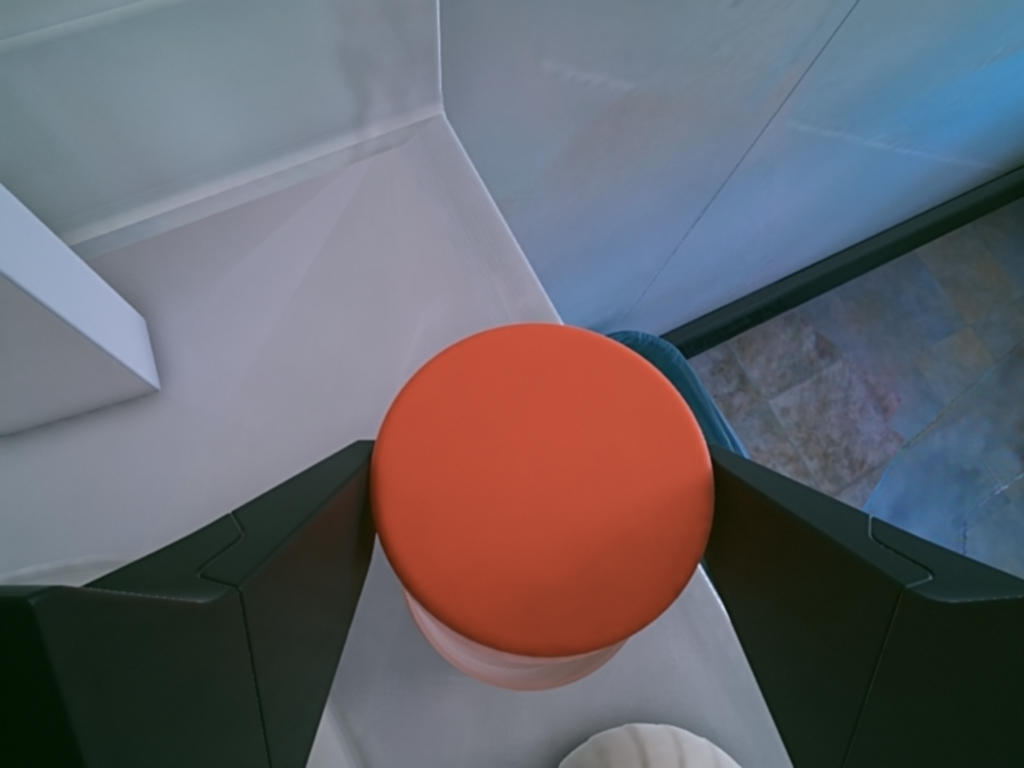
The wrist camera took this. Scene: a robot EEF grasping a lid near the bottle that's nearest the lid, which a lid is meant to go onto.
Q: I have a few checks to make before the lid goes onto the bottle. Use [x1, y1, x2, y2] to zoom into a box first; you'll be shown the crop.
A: [290, 158, 900, 768]
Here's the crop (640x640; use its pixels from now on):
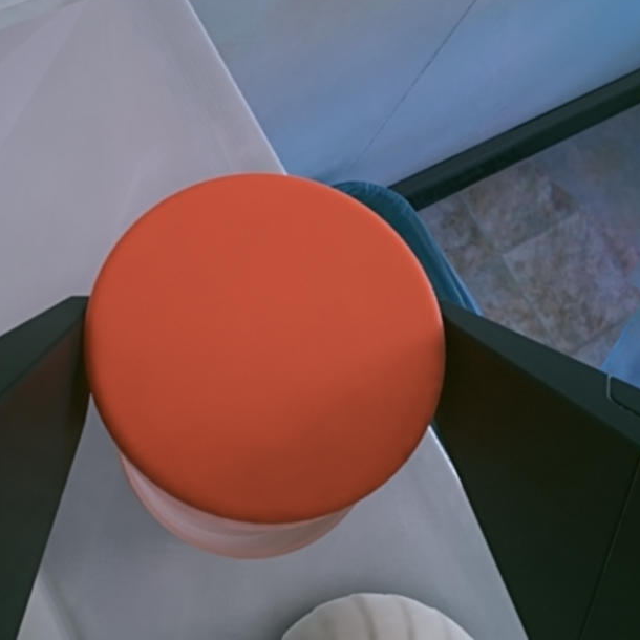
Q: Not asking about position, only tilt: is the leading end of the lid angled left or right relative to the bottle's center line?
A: Right
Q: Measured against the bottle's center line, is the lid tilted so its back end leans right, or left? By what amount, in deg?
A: Left, 4°
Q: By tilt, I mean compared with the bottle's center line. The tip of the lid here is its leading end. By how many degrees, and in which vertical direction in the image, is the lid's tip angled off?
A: 10° down
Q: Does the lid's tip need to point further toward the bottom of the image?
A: No
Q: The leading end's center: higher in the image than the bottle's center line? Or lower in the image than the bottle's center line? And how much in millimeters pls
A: Higher, 9.5 mm
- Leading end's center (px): (257, 356)
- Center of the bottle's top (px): (251, 413)
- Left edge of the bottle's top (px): (115, 412)
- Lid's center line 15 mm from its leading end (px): (264, 330)
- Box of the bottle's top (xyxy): [115, 282, 380, 560]
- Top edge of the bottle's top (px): (250, 281)
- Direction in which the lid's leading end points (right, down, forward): [-0.04, 0.44, 0.90]
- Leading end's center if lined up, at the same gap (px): (256, 412)
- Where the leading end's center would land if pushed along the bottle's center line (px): (252, 359)
